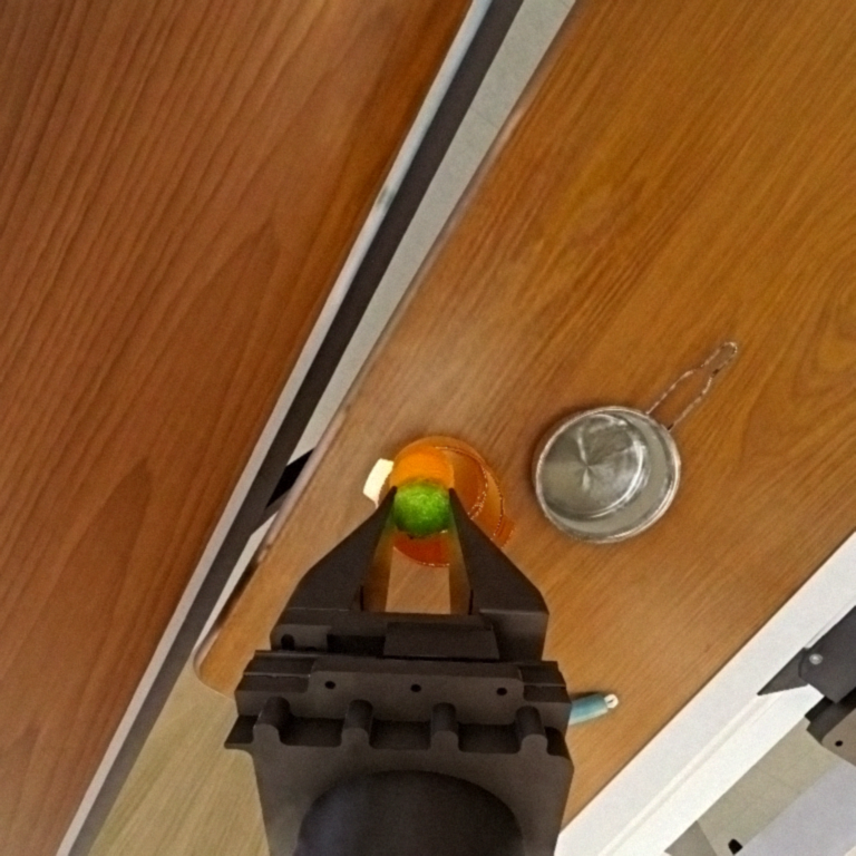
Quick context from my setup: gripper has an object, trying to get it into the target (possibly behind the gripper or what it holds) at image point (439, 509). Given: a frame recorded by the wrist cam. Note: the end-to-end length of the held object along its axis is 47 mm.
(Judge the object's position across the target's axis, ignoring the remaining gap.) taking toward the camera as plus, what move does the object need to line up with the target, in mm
-26.4 mm

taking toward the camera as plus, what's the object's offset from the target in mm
+26.4 mm

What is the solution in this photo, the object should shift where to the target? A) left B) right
B

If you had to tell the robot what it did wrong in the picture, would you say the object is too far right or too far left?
I'd say it's too far left.

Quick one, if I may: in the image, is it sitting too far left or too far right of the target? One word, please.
left

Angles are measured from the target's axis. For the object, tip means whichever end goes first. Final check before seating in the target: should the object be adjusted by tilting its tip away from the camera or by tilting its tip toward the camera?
It should be adjusted by tilting its tip 8° away from the camera.

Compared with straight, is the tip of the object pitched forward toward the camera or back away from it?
The tip is pitched forward toward the camera.
